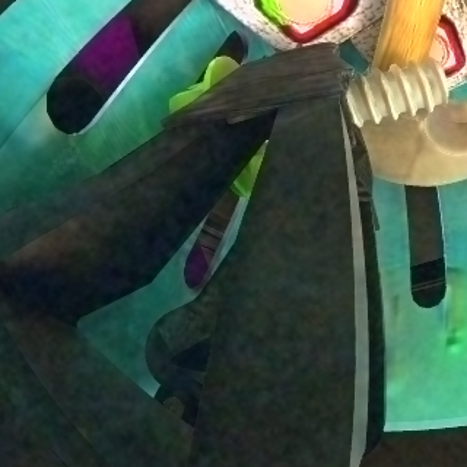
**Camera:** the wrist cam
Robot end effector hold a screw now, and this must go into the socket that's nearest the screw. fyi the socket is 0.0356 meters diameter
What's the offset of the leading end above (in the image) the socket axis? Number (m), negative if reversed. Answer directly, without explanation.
-0.006

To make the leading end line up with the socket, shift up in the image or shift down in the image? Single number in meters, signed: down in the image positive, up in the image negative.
-0.006

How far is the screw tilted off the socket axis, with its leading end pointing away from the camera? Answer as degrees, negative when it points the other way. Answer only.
-0.5

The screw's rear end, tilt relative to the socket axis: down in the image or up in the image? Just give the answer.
up

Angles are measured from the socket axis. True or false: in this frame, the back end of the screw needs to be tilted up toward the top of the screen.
False

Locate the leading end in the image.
(197, 135)

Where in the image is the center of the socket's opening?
(76, 131)

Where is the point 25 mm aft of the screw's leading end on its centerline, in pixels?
(294, 114)

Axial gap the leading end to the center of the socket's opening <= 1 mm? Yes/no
no

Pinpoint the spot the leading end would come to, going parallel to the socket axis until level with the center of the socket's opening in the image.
(79, 151)

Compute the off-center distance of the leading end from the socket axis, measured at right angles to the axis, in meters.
0.007
